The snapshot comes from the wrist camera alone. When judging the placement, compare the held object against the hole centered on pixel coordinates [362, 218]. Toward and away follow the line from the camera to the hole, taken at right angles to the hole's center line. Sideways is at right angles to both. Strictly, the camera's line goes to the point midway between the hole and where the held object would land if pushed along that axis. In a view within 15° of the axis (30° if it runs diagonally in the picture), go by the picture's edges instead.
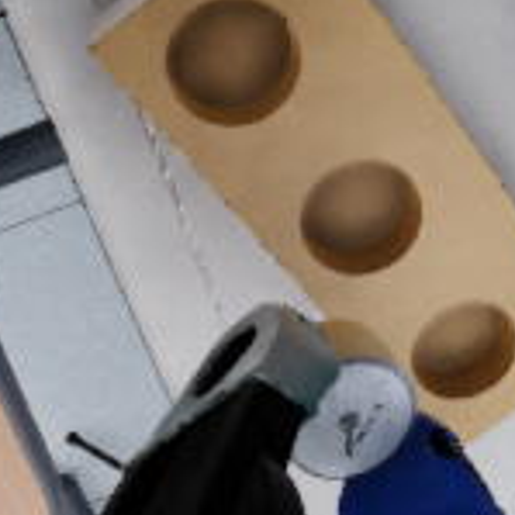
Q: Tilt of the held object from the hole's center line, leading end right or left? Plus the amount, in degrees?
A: 6° left
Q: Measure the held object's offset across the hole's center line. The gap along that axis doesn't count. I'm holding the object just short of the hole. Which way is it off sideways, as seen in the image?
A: Left.
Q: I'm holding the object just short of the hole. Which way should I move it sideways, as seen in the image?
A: Right.
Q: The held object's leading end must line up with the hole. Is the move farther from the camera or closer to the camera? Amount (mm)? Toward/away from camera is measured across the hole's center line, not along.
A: 9.8 mm closer
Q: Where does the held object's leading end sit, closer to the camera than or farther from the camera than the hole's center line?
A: Farther
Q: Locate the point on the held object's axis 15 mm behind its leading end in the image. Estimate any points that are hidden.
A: (350, 422)
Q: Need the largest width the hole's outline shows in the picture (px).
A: 125
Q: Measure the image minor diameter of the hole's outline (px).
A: 112
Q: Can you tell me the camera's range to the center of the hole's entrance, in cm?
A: 19.8 cm
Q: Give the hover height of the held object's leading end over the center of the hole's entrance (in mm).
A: 33.1
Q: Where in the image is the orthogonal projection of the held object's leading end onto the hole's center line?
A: (404, 292)
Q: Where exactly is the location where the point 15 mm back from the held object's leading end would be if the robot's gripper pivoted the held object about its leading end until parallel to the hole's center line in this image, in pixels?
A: (342, 426)
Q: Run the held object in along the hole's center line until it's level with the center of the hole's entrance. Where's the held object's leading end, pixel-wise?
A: (296, 295)
